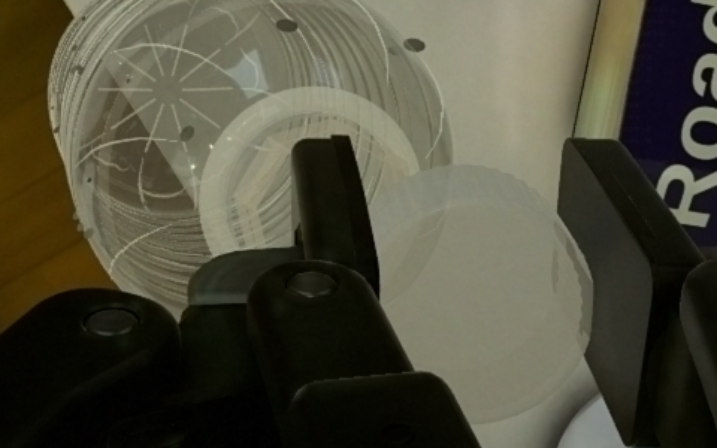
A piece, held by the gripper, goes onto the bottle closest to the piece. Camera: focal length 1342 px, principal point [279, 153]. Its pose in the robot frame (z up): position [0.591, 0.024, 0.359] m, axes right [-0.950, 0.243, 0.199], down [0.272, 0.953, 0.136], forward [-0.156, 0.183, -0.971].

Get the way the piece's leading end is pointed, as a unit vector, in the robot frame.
[-0.20, -0.08, -0.98]
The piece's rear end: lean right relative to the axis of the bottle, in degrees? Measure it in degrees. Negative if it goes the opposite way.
-10
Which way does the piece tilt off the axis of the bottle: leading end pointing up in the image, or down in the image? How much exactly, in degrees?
up, 7 degrees
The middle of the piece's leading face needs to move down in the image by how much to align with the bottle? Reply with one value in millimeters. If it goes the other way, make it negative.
-6
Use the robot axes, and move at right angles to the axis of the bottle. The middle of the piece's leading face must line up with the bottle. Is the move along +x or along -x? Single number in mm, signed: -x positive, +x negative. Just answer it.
-11
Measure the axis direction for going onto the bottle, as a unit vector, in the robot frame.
[0.00, 0.00, -1.00]
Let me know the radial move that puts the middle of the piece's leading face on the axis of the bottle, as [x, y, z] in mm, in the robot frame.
[11.1, -8.8, 0.0]
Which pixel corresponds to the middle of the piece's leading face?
[456, 275]
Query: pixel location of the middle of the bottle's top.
[334, 217]
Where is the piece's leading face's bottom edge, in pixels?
[452, 382]
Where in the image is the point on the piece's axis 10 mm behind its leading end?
[469, 304]
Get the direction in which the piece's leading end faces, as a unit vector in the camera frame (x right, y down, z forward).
[-0.02, -0.26, 0.96]
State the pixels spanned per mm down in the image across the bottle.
7.5
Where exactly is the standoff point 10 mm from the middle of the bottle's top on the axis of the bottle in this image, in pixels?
[354, 231]
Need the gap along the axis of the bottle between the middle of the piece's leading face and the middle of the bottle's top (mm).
11 mm
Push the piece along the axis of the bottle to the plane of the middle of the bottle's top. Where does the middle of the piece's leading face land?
[428, 256]
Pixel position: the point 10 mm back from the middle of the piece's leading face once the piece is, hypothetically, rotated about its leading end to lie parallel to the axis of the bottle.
[484, 293]
